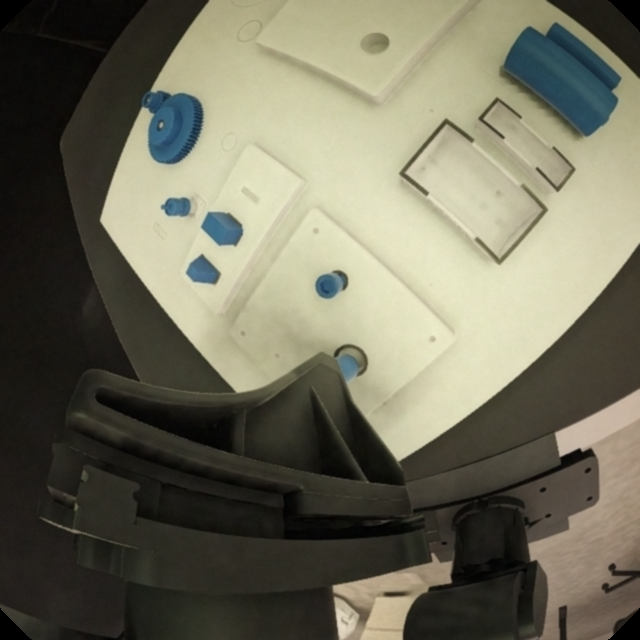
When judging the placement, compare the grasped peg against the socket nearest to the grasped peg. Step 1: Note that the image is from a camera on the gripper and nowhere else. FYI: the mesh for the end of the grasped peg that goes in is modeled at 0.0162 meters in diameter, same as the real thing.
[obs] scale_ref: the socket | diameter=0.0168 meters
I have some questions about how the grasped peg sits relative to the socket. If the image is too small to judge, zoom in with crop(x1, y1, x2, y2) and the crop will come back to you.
crop(320, 320, 420, 420)
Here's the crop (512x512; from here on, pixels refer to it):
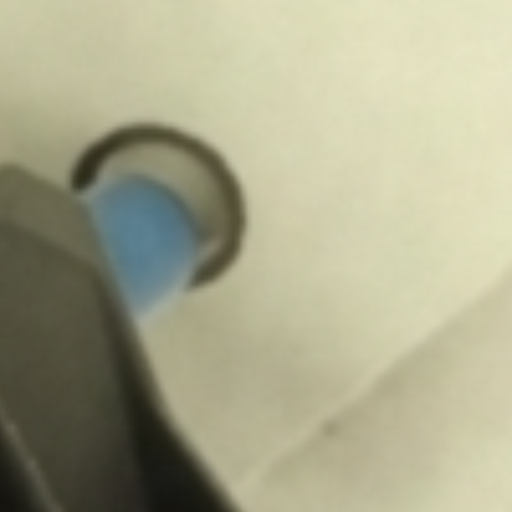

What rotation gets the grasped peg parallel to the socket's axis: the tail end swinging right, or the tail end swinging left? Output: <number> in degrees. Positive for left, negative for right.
-5.8

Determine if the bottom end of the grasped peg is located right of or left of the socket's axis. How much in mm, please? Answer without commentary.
0.9 mm left

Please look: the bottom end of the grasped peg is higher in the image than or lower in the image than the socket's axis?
Lower

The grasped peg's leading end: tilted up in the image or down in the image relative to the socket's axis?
Down

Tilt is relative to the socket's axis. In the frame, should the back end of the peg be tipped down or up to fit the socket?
down

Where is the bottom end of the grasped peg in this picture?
[137, 239]

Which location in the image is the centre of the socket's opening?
[157, 210]

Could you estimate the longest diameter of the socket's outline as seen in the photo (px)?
143

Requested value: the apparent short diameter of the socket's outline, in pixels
124

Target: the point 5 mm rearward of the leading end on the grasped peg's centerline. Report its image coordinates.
[119, 251]

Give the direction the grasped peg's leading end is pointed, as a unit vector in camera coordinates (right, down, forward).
[0.47, -0.13, 0.87]

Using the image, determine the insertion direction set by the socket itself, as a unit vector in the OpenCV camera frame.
[0.38, -0.27, 0.88]

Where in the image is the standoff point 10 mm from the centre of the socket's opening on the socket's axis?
[132, 244]

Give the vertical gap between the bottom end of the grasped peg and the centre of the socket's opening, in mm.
5.3

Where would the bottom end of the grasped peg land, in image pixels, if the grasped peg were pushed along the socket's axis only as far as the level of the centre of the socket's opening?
[150, 221]
